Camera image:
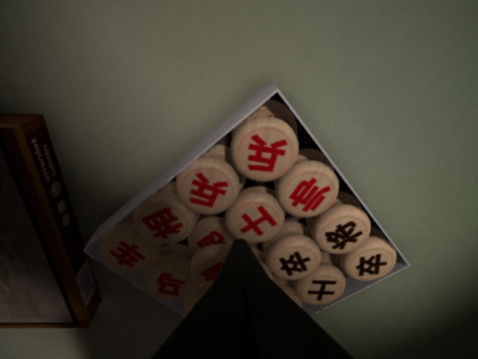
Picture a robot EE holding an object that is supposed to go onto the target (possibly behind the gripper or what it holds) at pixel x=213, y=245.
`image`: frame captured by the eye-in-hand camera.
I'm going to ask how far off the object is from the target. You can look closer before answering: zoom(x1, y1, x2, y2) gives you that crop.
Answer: zoom(190, 190, 290, 290)
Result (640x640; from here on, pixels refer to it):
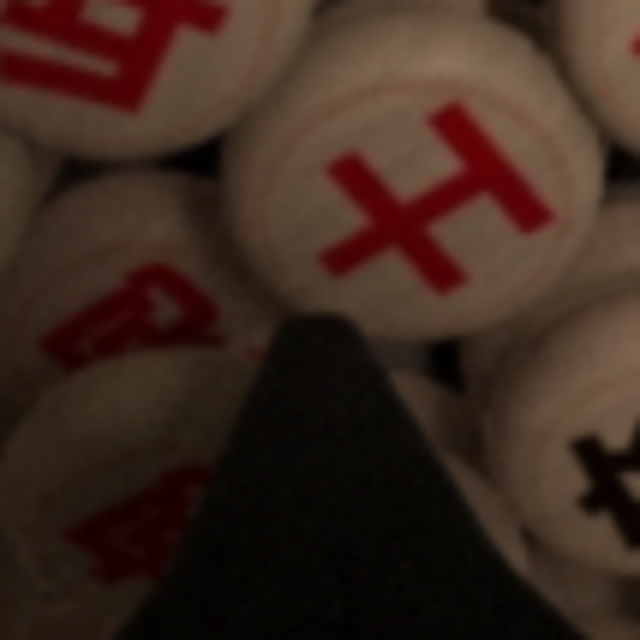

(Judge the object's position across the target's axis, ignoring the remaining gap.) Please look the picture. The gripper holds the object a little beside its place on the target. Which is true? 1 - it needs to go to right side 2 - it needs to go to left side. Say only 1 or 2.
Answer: 2

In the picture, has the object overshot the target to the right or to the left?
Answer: It has overshot to the right.

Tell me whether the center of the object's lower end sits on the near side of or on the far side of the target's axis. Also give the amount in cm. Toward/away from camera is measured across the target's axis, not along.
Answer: 0.02 cm to the far side

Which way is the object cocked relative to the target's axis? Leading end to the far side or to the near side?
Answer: near side

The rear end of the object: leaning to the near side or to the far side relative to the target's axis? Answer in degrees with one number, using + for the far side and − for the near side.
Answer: 8

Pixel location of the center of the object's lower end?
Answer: (191, 447)

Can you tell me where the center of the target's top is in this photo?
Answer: (148, 355)

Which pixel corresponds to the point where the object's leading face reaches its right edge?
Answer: (362, 454)

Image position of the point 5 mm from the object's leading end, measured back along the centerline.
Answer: (188, 506)

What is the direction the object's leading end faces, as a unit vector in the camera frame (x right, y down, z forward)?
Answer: [-0.02, -0.61, 0.80]

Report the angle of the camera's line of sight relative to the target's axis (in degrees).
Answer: 43

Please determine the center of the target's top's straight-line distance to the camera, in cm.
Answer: 14.2 cm

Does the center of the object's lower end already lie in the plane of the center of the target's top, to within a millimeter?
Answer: no

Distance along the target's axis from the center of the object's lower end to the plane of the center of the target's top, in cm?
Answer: 0.92 cm

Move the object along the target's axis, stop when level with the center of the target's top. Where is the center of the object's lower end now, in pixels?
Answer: (195, 359)

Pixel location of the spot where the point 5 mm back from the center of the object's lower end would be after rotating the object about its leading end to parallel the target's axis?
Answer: (188, 499)
